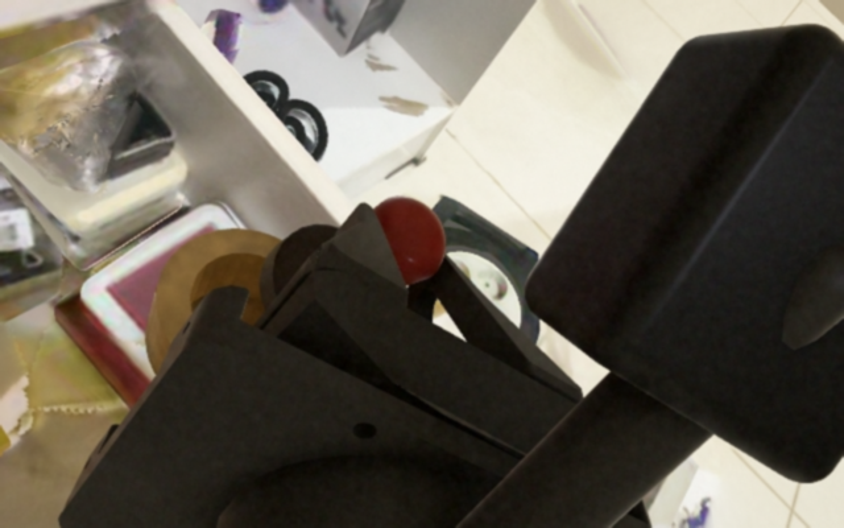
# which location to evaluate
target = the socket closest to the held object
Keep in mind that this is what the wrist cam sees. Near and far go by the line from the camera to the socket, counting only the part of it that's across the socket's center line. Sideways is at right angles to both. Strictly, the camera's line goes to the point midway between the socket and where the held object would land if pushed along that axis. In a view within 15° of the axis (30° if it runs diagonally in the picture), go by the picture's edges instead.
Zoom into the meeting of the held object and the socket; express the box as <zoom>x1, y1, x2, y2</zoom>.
<zoom>100, 80, 480, 460</zoom>
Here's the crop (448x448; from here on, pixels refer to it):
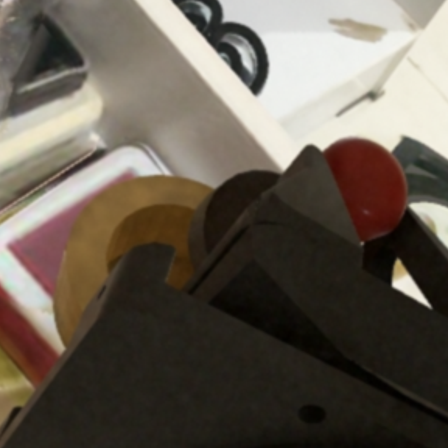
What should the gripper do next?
Tilt the held object's rear end 12.7 deg to the left and 6.2 deg further from the camera, pivoting on its lower end. Move the held object 19.9 mm to the left and 4.4 mm further from the camera. Then push it straight in.
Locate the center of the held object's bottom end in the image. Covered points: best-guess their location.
(252, 248)
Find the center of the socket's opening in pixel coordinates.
(174, 260)
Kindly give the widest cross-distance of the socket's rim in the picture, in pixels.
135 px
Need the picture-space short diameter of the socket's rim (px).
116 px
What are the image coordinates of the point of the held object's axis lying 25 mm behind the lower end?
(290, 227)
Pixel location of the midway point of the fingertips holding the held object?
(344, 188)
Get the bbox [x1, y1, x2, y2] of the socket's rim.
[105, 203, 238, 322]
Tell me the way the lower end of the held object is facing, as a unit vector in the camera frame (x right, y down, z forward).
[-0.58, 0.28, 0.77]
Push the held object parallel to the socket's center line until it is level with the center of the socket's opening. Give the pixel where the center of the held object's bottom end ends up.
(218, 297)
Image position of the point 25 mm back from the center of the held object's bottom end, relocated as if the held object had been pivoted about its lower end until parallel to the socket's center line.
(278, 209)
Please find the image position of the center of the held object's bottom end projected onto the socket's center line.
(203, 206)
